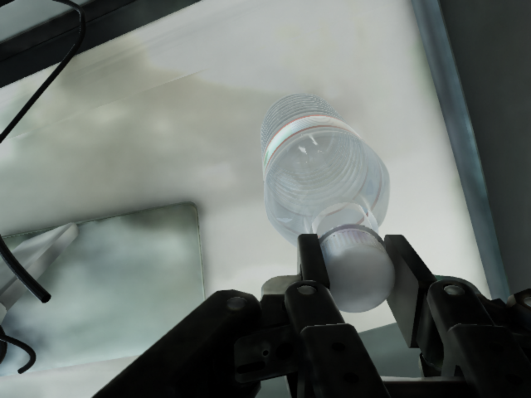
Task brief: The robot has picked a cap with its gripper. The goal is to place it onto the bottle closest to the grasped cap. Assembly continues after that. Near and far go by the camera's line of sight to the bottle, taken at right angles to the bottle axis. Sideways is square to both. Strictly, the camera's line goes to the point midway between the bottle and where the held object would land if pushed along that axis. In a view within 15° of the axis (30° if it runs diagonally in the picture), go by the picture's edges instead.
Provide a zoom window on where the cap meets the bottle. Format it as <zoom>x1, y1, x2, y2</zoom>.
<zoom>280, 180, 430, 330</zoom>
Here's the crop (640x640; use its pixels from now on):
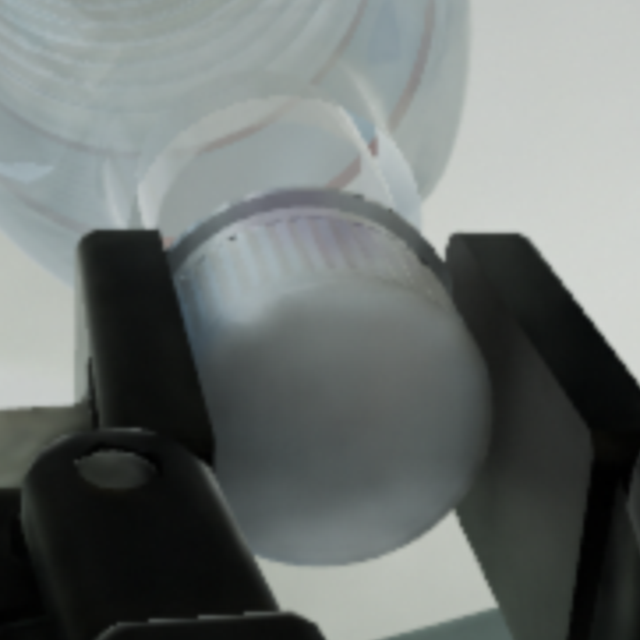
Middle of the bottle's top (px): [274, 234]
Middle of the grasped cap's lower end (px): [294, 335]
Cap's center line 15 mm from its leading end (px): [327, 420]
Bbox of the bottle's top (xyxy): [153, 121, 396, 342]
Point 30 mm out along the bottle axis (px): [346, 398]
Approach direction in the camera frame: [-0.03, -0.35, 0.94]
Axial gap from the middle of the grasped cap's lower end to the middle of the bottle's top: 1.55 cm
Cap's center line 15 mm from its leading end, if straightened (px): [331, 426]
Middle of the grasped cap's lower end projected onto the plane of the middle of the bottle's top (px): [261, 255]

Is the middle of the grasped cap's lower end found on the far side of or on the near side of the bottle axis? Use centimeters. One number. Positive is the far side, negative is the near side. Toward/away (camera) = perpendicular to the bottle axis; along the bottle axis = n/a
+0.15

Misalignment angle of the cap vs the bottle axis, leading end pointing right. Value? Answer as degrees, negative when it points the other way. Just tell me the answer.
0

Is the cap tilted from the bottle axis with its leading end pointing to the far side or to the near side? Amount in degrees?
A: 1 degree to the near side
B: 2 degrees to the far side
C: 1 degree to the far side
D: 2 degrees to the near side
B
